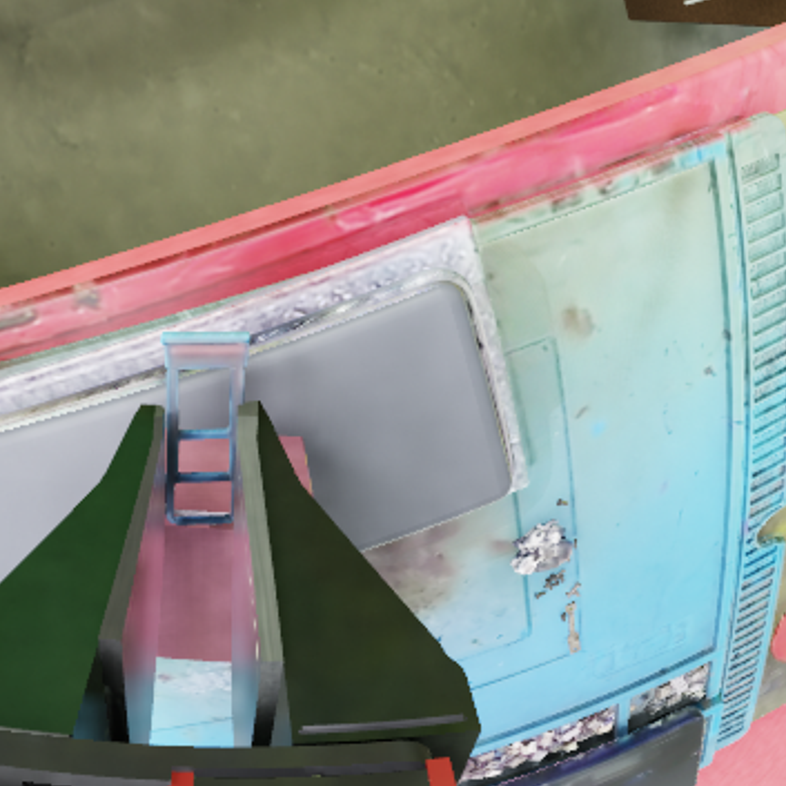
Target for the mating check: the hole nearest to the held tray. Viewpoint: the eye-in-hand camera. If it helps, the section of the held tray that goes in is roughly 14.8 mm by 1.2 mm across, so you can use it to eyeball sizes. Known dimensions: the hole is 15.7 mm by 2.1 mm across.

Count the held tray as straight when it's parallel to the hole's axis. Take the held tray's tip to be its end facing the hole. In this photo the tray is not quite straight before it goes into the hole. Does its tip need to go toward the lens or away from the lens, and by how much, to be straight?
Away from the lens, 3°
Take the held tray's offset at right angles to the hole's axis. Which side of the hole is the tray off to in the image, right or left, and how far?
Left, 1.3 mm
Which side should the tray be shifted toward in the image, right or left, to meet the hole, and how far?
Right, 1.3 mm
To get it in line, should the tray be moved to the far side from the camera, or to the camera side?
To the far side from the camera, 7.6 mm.
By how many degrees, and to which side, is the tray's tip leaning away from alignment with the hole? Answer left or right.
4 degrees, right
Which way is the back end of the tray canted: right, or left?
It's canted left.
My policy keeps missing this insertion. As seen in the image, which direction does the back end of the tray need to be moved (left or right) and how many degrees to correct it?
Right, 4 degrees
